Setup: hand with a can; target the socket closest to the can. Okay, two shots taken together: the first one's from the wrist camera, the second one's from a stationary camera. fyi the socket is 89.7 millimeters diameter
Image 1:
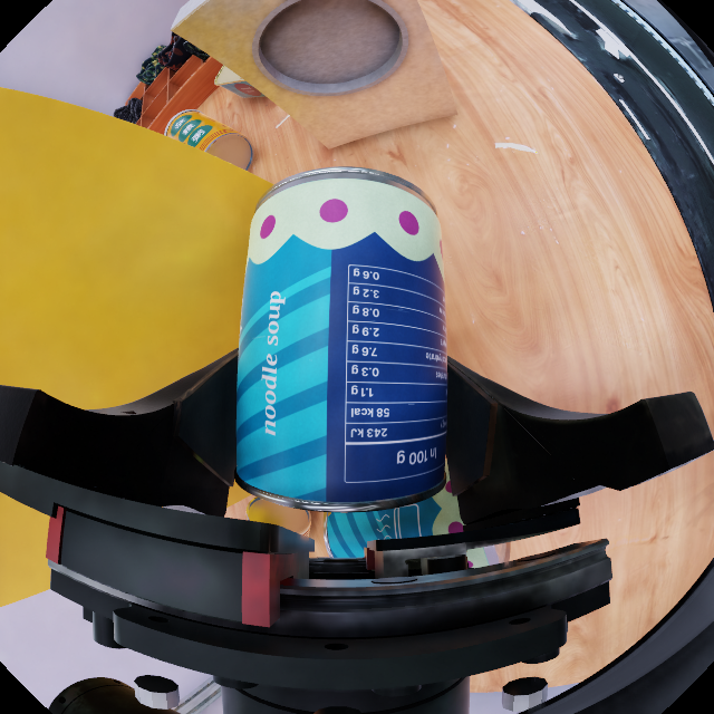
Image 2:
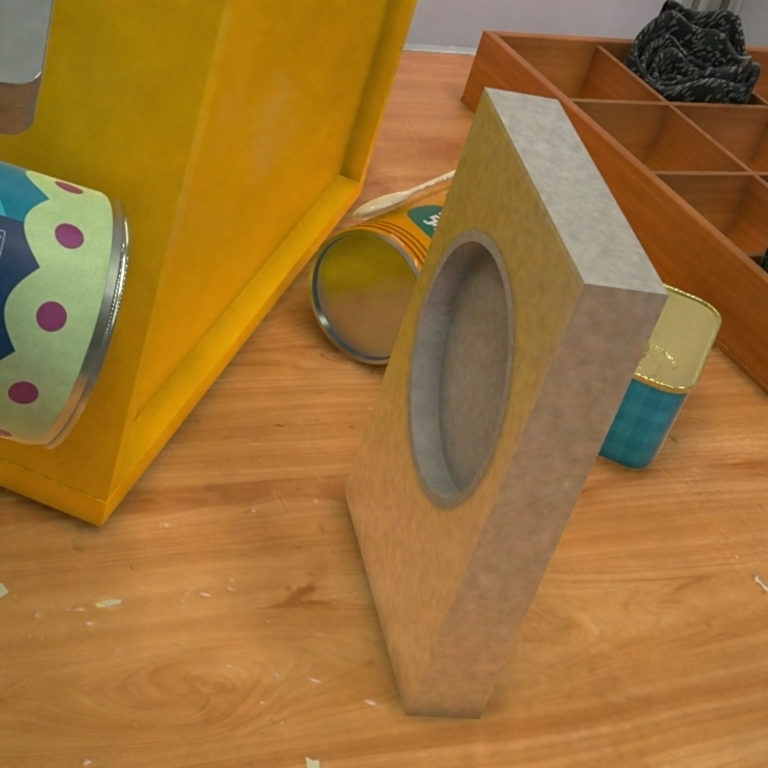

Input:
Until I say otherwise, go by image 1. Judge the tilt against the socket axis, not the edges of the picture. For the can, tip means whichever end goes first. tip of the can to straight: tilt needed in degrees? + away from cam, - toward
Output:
-8°
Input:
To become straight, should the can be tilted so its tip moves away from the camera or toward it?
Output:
It should be tilted so its tip moves toward the camera.
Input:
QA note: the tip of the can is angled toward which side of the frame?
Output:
Right
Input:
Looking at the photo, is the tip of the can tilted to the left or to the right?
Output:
To the right.
